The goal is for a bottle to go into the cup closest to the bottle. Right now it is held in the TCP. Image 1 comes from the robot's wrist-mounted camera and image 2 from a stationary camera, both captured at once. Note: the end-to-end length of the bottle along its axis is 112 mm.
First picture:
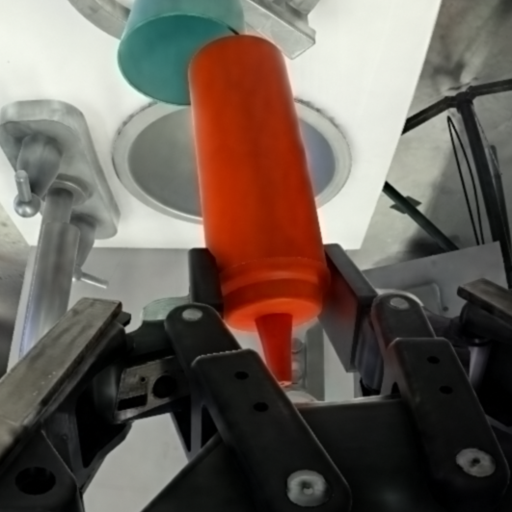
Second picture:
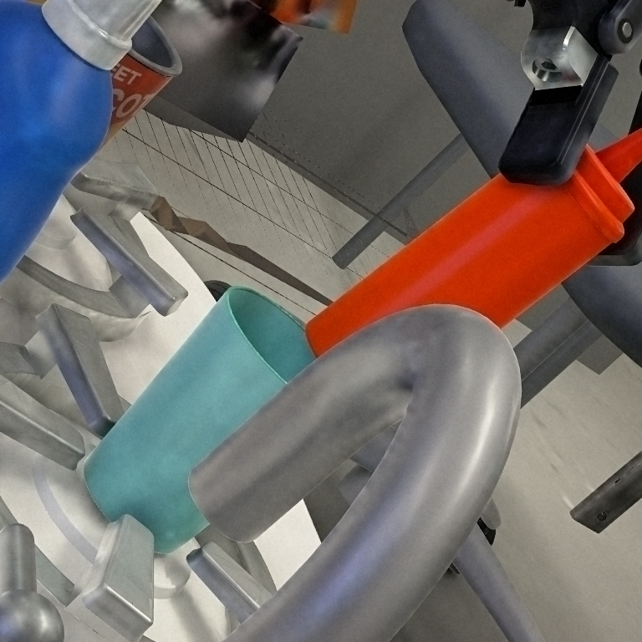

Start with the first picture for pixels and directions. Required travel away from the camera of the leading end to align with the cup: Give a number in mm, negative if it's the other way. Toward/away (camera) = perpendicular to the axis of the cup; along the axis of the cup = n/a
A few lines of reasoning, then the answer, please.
The first picture: leading end at (236, 68), cup at (184, 63)
The second picture: leading end at (342, 373), cup at (290, 350)
Let g be the gap along the axis, d the offset away from the first picture's camera, and s the offset to the right in the first picture
s ≈ 18.9 mm
In the first picture it looks 0.1 mm out along the axis: 0.71 g + 0.7 d - 0.04 s = 0.1
In the second picture it looks 5.9 mm out along the axis: 0.95 g - 0.25 d + 0.17 s = 5.9
Solving: g = 2.5 mm, d = -1.3 mm
So: 1.3
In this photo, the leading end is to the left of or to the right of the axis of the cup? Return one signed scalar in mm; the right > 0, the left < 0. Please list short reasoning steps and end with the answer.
Leading end at (236, 68), cup at (184, 63)
Gap along the axis ≈ 2.4 mm
Pushed straight in, it lands at (236, 63)
Its miss has a component of 52.7 px to the right
Scale that way ≈ 2.78 px/mm
Offset = 52.7 / 2.78 = 19.0 mm
So: 19.0
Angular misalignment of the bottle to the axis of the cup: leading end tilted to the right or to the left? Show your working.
Leading end at (236, 68)
50 mm back along its center line: (255, 186)
If it were straight, that would be at (235, 185)
The difference has a component of 19.9 px to the right
At about 3.24 px/mm, that's 19.9 / 3.24 = 6.1 mm
Its tail end leans asin(6.1 / 50) = 7° that way, so its leading end points to the left
So: left
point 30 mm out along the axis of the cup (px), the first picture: (178, 127)
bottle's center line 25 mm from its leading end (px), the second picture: (411, 320)
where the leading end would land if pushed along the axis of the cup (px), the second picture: (336, 379)
